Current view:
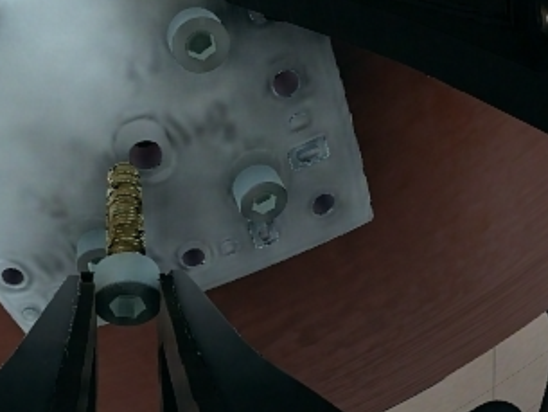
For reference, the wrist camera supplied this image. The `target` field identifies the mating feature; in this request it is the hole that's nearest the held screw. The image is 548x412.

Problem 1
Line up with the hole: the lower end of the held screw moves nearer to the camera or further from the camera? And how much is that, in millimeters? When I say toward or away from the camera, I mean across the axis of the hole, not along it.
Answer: 3.1 mm nearer
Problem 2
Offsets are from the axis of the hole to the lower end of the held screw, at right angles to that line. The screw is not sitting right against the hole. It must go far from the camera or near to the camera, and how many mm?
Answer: Near to the camera, by 3.1 mm.
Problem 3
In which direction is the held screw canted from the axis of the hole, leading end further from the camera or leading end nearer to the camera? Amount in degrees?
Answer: 2.0° nearer
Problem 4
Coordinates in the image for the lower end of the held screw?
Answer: (124, 172)
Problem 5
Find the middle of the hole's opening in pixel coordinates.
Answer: (145, 156)
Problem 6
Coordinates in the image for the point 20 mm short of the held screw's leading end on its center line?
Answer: (125, 223)
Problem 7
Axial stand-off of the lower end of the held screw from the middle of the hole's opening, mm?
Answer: 1.6 mm
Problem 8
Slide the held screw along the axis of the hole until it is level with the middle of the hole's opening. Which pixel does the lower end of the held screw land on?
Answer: (124, 168)
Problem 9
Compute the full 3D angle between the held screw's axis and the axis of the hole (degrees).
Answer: 2.1
